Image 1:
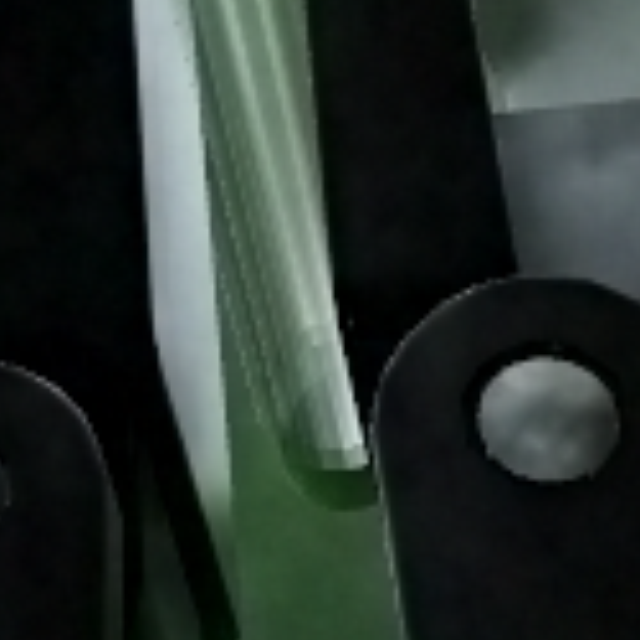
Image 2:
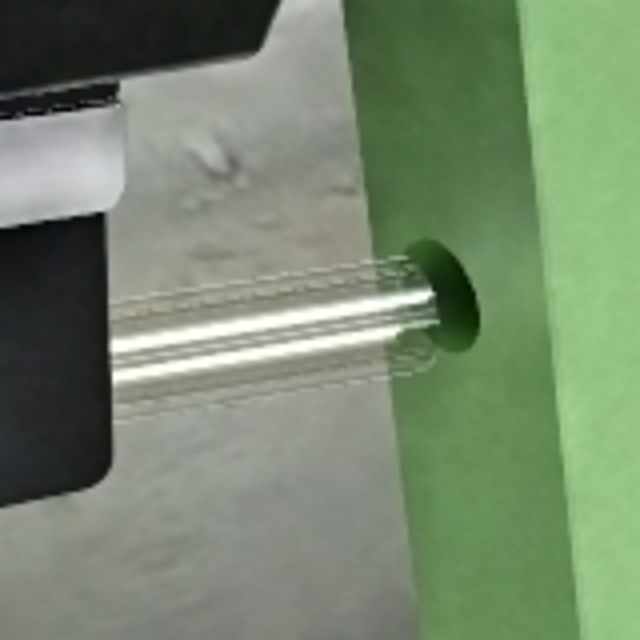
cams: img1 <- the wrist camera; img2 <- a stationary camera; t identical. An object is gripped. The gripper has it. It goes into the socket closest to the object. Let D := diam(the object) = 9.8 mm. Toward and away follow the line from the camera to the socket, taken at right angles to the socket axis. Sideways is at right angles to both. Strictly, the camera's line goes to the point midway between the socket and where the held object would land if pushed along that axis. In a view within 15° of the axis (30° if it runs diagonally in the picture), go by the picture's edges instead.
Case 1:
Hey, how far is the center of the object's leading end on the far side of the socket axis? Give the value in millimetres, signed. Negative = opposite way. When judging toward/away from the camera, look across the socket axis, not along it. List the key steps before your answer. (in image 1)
Image 1: leading end at [337, 396], socket at [361, 430]
Image 2: leading end at [416, 313], socket at [439, 295]
Let g be the gap along the axis, d the offset away from image 1's camera, and s the offset to the right in image 1
s ≈ -0.1 mm
In image 1 it looks 2.3 mm out along the axis: 0.68 g + 0.74 d = 2.3
In image 2 it looks 0.6 mm across the axis (down is positive): 0.97 d - 0.25 s = 0.6
Solving: g = 2.7 mm, d = 0.6 mm
Answer: 0.6
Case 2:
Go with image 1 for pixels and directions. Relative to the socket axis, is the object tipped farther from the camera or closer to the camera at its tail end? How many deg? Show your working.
Leading end at [337, 396]
30 mm back along its center line: [260, 63]
If it were straight, that would be at [121, 50]
The difference has a component of 70.2 px closer to the camera
At about 12.2 px/mm, that's 70.2 / 12.2 = 5.8 mm
Its tail end leans asin(5.8 / 30) = 11° that way, so its leading end points farther from the camera
Answer: 11° closer
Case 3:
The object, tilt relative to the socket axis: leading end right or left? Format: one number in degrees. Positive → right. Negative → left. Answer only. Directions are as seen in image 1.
-11
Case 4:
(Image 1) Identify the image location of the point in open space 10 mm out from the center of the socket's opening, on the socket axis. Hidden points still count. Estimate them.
[295, 324]
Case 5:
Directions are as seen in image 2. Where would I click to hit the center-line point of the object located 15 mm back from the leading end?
[250, 340]
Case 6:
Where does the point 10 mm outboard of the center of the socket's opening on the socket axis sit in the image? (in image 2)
[346, 336]
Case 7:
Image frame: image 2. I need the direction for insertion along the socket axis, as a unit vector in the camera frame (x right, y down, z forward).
[0.77, -0.31, 0.56]
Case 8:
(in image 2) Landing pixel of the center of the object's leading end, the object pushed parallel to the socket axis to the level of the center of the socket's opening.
[442, 302]
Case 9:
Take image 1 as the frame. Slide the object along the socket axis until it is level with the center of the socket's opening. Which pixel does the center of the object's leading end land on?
[356, 425]
